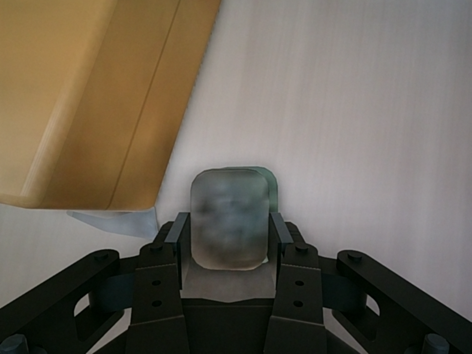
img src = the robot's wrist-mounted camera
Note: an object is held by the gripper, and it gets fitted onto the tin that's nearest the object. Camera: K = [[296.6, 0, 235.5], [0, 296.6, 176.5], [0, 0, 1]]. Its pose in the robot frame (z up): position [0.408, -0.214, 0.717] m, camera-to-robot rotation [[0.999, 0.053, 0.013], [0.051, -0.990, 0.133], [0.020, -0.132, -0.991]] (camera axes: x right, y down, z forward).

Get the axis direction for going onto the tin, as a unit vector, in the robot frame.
[0.00, 0.00, -1.00]
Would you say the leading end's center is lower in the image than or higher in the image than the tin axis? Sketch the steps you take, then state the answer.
Leading end at (229, 219), tin at (242, 214)
Gap along the axis ≈ 10.5 mm
Pushed straight on, it lands at (229, 218)
Its miss has a component of 4.9 px toward the bottom of the picture
Scale that way ≈ 1.85 px/mm
Offset = 4.9 / 1.85 = 2.6 mm
So: Lower
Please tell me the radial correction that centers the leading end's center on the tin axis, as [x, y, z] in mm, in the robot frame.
[7.1, 3.0, 0.0]
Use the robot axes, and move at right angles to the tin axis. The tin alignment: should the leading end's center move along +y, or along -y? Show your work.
Move right ≈ 7.3 mm, along [1.00, 0.05, 0.00]
Move toward the bottom of the picture ≈ -2.6 mm, along [0.05, -1.00, 0.00]
y: 7.3 × 0.05 + -2.6 × -1.0 = 3.0 mm
So: +y
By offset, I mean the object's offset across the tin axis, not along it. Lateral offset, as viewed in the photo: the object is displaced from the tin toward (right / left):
Left
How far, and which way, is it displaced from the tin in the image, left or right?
7.3 mm left
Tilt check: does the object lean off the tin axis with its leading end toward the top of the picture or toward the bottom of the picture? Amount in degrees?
Unclear from this view: probably between 35° up and 2° up. A closer look or another angle would help.
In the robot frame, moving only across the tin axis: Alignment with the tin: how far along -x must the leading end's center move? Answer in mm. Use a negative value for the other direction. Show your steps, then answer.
Move right ≈ 7.3 mm, along [1.00, 0.05, 0.00]
Move toward the bottom of the picture ≈ -2.6 mm, along [0.05, -1.00, 0.00]
x: 7.3 × 1.0 + -2.6 × 0.05 = 7.2 mm
So: -7.2
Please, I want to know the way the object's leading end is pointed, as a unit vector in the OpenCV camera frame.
[-0.01, -0.19, 0.98]
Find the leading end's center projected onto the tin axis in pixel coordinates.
(243, 213)
